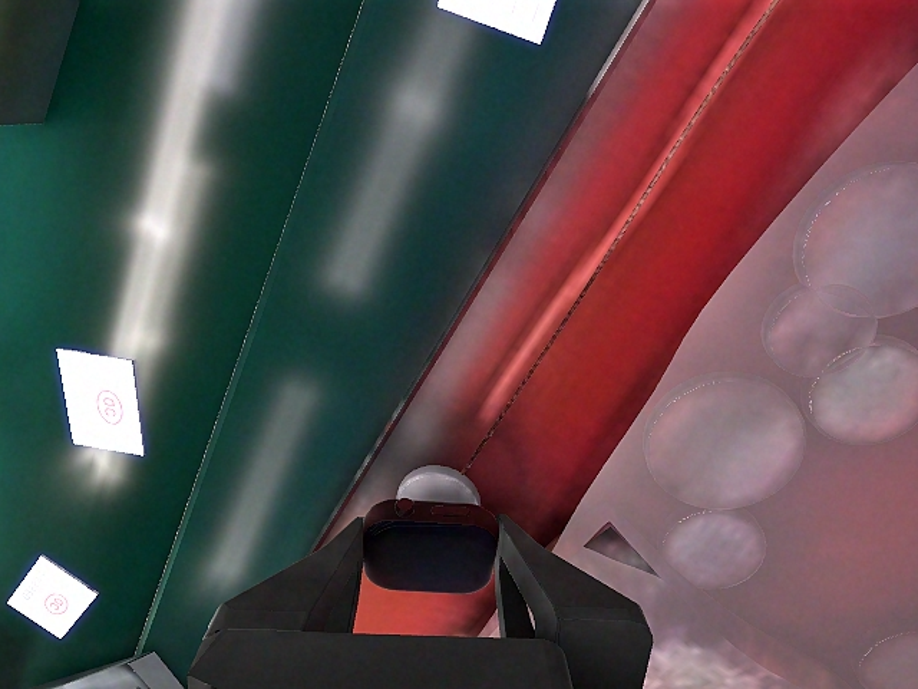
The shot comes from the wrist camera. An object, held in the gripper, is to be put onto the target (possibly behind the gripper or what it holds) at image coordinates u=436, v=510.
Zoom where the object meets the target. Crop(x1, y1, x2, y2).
crop(340, 390, 540, 590)
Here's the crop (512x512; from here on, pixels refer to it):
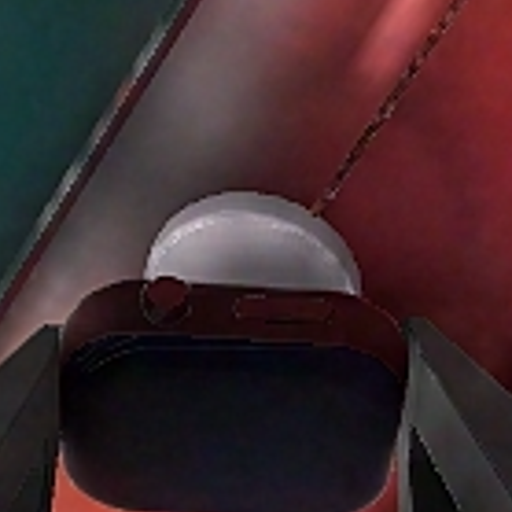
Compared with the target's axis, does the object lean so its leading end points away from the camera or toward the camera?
Toward
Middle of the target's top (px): [247, 307]
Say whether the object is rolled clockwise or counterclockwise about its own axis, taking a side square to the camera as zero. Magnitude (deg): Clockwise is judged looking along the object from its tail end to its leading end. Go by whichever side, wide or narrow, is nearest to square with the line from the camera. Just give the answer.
0 degrees
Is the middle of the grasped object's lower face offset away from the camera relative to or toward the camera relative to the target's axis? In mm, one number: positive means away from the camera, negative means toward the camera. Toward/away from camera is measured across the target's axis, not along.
1.7
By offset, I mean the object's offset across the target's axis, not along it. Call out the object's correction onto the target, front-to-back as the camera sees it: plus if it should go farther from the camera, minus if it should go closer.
-1.7 mm
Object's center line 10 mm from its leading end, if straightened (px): [219, 417]
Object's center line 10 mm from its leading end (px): [229, 431]
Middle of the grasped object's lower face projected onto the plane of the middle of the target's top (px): [245, 317]
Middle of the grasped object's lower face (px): [233, 363]
